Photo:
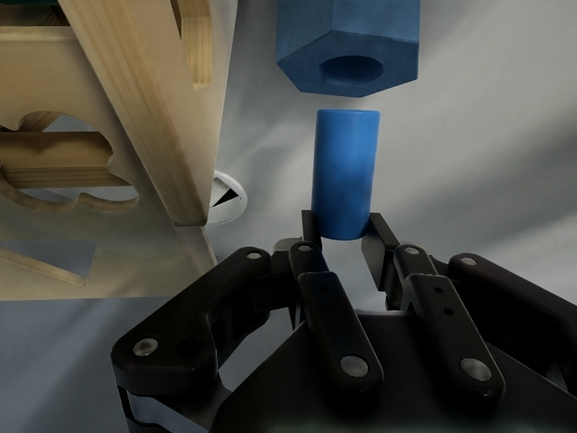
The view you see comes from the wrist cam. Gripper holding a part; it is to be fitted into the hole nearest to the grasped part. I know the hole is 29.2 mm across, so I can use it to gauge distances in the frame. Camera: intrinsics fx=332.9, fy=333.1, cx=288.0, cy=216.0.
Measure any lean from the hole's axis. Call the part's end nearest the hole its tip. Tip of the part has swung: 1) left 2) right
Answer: 2
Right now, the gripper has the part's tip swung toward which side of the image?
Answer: Right
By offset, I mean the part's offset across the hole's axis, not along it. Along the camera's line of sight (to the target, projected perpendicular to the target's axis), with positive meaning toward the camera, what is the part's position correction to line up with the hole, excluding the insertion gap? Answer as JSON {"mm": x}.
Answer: {"mm": 2.3}
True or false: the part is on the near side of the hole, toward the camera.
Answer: False
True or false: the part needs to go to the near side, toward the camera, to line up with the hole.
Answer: True
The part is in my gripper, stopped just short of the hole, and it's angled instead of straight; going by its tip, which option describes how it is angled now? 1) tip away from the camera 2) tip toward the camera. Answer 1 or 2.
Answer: 2
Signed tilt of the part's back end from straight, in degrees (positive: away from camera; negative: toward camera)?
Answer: +19°
